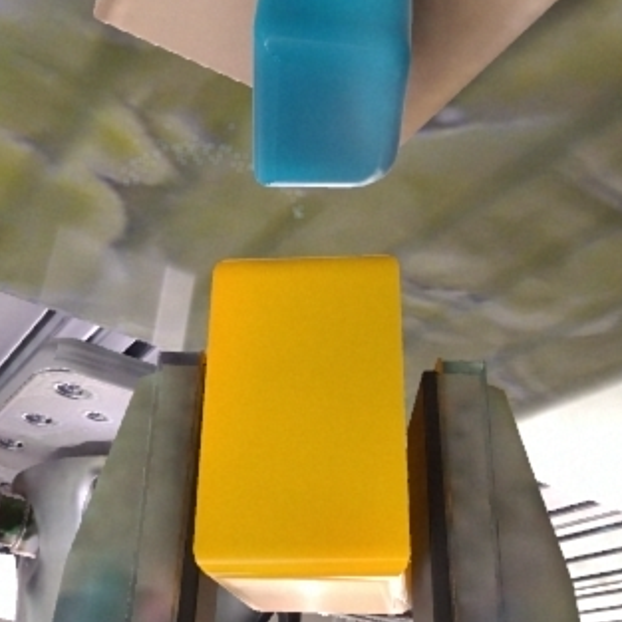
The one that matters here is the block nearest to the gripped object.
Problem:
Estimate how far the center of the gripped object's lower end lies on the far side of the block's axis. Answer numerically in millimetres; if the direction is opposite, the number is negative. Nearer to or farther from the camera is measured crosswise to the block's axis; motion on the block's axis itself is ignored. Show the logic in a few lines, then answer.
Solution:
Leading end at [316, 314], block at [326, 129]
Gap along the axis ≈ 27.6 mm
Pushed straight on, it lands at [330, 137]
Its miss has a component of 7.8 px away from the camera
Scale that way ≈ 4.93 px/mm
Offset = 7.8 / 4.93 = 1.6 mm
Answer: +1.6

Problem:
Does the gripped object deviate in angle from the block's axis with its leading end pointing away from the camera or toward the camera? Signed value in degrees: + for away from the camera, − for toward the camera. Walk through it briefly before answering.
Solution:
If it were straight, the gripped object would be seen about 61° from end-on
It's seen about 67° from end-on
Its rear end leans 67 - 61 = 6° away from the camera, so its leading end points toward the camera
Answer: -6

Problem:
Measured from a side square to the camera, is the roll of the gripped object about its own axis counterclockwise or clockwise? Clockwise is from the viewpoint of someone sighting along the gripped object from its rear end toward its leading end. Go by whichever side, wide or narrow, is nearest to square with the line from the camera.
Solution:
Counterclockwise

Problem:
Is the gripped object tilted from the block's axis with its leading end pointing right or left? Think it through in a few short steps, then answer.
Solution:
Leading end at [316, 314]
30 mm back along its center line: [313, 583]
If it were straight, that would be at [296, 577]
The difference has a component of 18.5 px right
At about 9.91 px/mm, that's 18.5 / 9.91 = 1.9 mm
Its rear end leans asin(1.9 / 30) = 4° that way, so its leading end points left
Answer: Left

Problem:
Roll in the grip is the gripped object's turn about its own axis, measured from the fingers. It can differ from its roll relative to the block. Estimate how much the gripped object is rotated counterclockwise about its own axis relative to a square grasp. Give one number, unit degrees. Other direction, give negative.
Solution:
+6

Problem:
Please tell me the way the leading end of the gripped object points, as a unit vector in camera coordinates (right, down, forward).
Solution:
[0.04, -0.89, 0.46]

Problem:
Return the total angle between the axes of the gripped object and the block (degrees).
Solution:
7°
